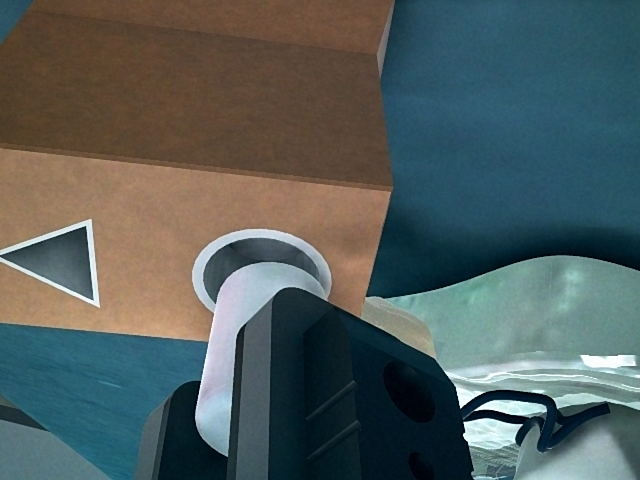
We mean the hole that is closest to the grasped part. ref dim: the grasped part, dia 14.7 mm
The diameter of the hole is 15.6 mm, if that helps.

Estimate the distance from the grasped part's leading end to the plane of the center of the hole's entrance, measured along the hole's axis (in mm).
0.7

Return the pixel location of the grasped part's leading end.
(273, 298)

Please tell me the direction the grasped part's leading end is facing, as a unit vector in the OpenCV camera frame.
[0.03, -0.65, 0.76]

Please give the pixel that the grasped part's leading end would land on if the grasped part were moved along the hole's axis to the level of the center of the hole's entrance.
(273, 294)

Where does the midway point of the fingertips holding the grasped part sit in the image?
(280, 427)

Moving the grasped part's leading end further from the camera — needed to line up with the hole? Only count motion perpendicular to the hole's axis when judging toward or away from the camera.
no

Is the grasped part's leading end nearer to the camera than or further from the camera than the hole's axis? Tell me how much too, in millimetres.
2.2 mm further

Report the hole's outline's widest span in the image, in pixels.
118

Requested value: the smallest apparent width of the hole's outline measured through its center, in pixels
84

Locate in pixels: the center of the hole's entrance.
(262, 282)
